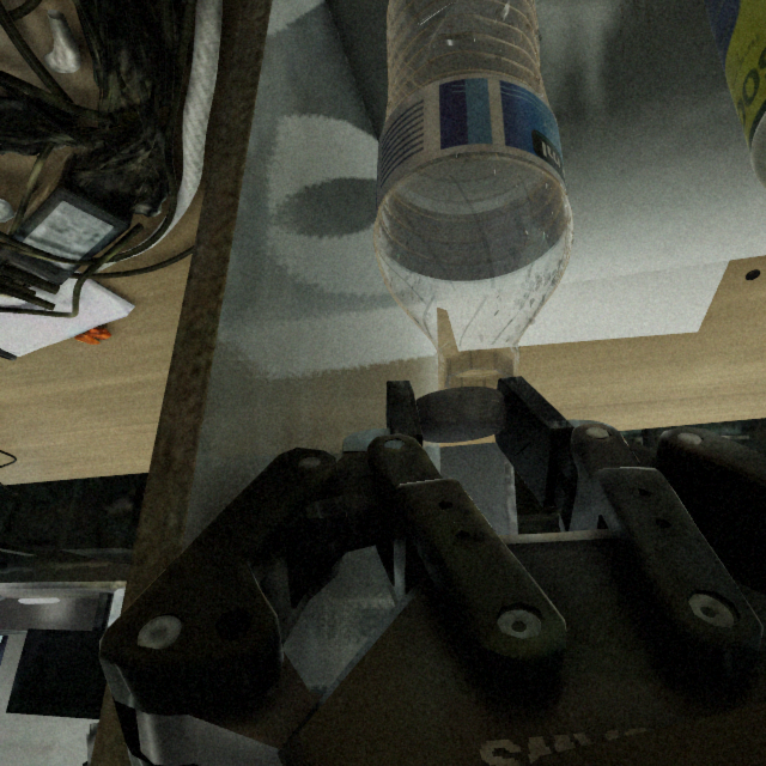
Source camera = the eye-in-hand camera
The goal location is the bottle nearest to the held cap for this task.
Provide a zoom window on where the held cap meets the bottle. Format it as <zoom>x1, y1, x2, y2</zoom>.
<zoom>330, 300, 540, 510</zoom>
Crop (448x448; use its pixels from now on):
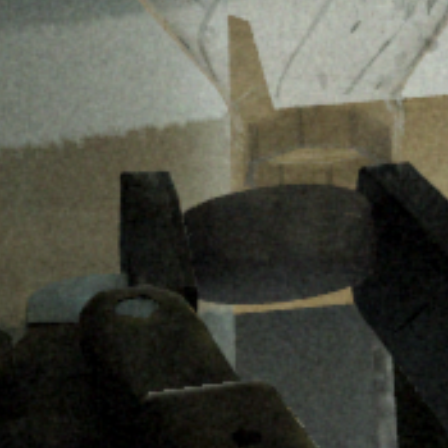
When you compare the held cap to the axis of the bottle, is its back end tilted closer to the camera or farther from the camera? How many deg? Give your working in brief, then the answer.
Leading end at (270, 215)
10 mm back along its center line: (280, 287)
If it were straight, that would be at (272, 285)
The difference has a component of 3.2 px farther from the camera
At about 2.63 px/mm, that's 3.2 / 2.63 = 1.2 mm
Its back end leans asin(1.2 / 10) = 7° that way, so its leading end points closer to the camera
Final answer: 7° farther
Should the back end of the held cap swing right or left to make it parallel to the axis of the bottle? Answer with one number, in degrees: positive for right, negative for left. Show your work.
Leading end at (270, 215)
10 mm back along its center line: (280, 287)
If it were straight, that would be at (272, 285)
The difference has a component of 6.8 px right
At about 7.65 px/mm, that's 6.8 / 7.65 = 0.9 mm
Its back end leans asin(0.9 / 10) = 5° that way, so its leading end points left
Final answer: -5
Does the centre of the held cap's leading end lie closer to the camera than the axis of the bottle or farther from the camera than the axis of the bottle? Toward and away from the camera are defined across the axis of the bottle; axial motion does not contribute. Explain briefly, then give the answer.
Leading end at (270, 215), bottle at (316, 175)
Gap along the axis ≈ 8.2 mm
Pushed straight on, it lands at (268, 160)
Its miss has a component of 17.1 px closer to the camera
Scale that way ≈ 3.09 px/mm
Offset = 17.1 / 3.09 = 5.5 mm
Final answer: closer
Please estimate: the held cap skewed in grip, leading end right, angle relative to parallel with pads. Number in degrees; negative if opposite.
-1
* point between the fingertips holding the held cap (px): (262, 229)
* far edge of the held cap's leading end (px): (272, 241)
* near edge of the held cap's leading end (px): (268, 185)
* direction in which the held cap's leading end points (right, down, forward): [-0.08, -0.94, 0.33]
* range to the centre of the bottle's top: 17.6 cm
